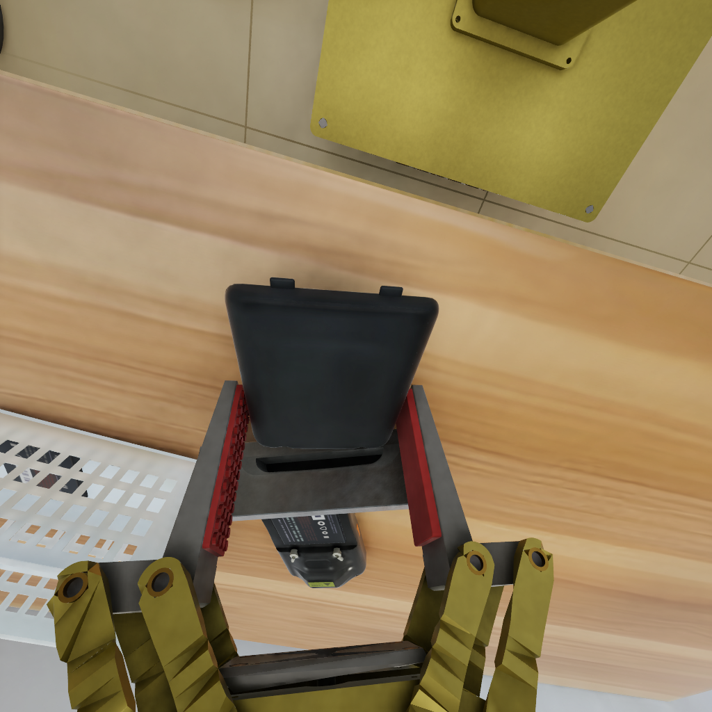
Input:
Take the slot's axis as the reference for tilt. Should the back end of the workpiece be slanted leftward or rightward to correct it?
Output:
It should be slanted leftward.

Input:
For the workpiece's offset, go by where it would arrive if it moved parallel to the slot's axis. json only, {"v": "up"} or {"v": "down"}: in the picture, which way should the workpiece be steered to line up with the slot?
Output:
{"v": "down"}

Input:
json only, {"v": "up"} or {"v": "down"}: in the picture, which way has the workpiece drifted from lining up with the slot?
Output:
{"v": "up"}

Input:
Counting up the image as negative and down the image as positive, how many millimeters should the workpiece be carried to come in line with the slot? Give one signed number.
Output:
+5.6 mm

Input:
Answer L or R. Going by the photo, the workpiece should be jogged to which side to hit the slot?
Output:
L

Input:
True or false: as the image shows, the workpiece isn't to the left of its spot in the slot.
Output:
True

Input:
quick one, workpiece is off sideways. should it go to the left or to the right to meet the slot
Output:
to the left

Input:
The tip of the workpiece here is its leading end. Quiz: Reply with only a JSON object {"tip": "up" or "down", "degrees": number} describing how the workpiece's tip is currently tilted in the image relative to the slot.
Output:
{"tip": "down", "degrees": 13.6}

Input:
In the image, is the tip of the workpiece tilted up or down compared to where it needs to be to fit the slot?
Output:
down
